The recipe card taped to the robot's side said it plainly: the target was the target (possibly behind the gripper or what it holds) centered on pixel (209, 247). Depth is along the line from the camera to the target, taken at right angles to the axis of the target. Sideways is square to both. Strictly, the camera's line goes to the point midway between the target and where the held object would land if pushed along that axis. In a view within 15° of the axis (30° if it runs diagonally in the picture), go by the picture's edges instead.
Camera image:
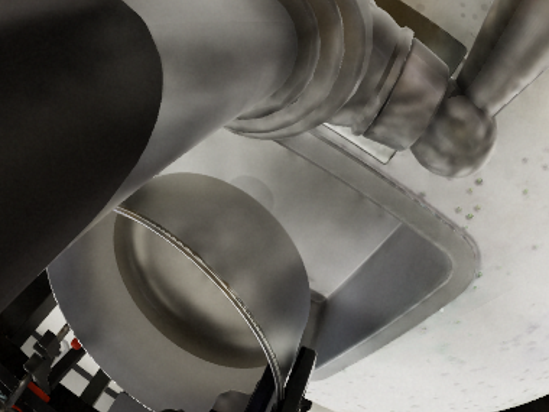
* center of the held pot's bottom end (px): (210, 271)
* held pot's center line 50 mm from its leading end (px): (154, 327)
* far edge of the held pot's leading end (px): (177, 314)
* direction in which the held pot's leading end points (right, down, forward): [0.42, -0.42, 0.80]
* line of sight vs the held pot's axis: 46 deg
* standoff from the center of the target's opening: 14 mm

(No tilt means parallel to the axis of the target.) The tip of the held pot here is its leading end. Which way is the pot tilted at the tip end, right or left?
Right

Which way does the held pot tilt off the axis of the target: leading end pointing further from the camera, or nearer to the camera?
further

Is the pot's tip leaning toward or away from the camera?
It's leaning away from the camera.
